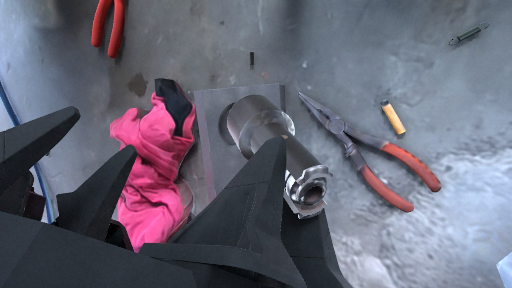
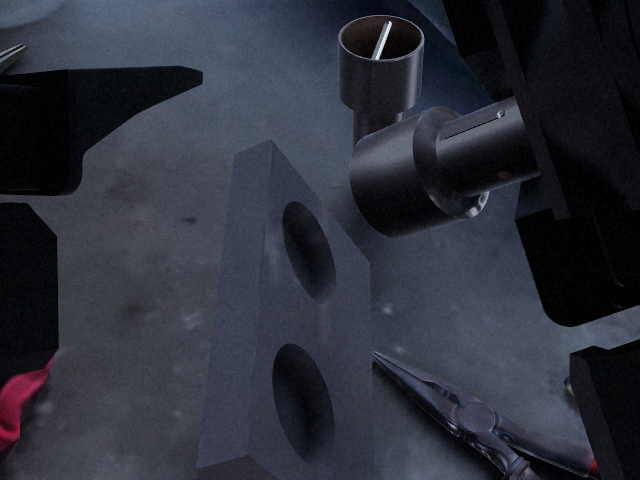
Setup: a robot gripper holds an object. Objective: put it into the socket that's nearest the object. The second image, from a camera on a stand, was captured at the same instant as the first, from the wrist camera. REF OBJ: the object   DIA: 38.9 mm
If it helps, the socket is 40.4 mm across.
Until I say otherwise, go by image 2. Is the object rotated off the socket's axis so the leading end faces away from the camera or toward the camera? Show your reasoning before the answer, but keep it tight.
If it were straight, the object would be seen about 73° from end-on
It's seen about 49° from end-on
Its rear end leans 73 - 49 = 24° toward the camera, so its leading end points away from the camera
=> Away
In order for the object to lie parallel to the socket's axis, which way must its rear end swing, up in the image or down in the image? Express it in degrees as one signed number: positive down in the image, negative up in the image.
-1
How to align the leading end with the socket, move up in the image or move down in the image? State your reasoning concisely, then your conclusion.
Leading end at [387, 185], socket at [310, 252]
Gap along the axis ≈ 37.4 mm
Pushed straight in, it lands at [297, 219]
Its miss has a component of 35.0 px up in the image
Scale that way ≈ 2.68 px/mm
Offset = 35.0 / 2.68 = 13.1 mm
=> Down
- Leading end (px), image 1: [252, 119]
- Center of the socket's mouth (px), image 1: [238, 125]
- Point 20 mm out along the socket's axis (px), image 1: [251, 126]
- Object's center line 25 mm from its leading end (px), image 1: [264, 134]
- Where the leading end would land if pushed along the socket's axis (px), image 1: [227, 117]
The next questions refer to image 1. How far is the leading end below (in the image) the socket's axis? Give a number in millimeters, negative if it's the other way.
-5.8
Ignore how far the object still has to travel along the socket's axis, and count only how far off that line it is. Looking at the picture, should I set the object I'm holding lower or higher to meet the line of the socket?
lower
